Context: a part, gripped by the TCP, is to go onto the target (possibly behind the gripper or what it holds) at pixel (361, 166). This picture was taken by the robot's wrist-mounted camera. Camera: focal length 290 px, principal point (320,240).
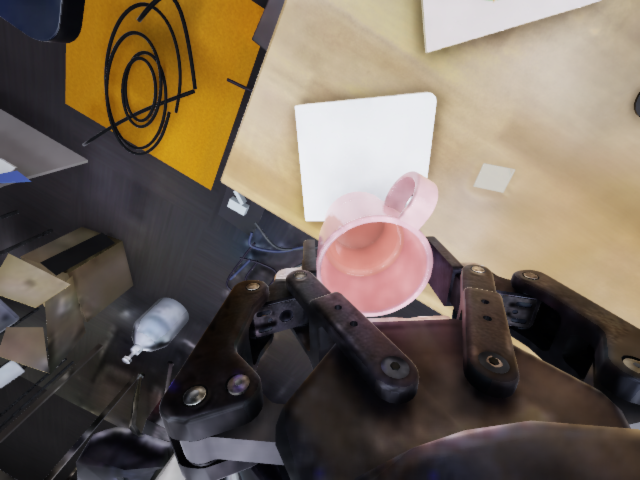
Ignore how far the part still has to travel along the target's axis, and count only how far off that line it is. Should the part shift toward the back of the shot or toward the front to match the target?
Toward the front

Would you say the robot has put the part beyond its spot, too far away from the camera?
Yes

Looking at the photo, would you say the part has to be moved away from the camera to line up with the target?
No

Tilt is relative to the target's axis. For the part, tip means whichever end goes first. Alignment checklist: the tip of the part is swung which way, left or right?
left

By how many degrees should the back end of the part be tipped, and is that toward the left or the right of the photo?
13.3°, toward the left.

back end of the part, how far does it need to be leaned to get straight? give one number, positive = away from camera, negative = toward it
+6.0°

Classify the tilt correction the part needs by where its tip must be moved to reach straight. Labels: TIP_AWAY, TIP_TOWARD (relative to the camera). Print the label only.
TIP_TOWARD
